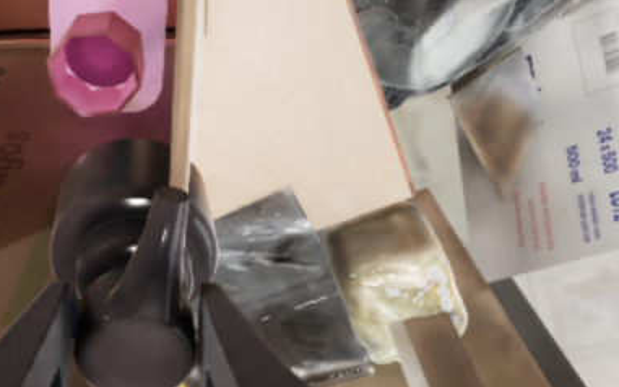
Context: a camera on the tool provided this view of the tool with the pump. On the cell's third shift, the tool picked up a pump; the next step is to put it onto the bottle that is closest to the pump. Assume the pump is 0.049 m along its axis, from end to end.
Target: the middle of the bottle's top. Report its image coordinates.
[93, 75]

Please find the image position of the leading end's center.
[133, 204]

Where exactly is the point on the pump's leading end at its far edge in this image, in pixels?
[117, 262]

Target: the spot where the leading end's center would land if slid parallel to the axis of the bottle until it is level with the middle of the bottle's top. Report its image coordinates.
[146, 108]

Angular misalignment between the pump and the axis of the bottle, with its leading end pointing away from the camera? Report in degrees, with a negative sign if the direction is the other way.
2

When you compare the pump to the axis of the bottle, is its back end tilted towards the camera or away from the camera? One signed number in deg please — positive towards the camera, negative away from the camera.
2

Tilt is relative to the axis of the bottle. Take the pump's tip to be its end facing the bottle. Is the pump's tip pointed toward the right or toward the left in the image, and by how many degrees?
Toward the left, 4°

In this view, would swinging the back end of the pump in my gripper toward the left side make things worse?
No

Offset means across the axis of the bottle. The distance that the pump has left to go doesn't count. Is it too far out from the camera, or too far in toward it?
Too far out from the camera, 6.6 mm.

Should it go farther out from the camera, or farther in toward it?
Farther in toward the camera, 6.6 mm.

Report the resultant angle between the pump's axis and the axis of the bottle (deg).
5°

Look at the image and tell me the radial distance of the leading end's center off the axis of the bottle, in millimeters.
19.3 mm
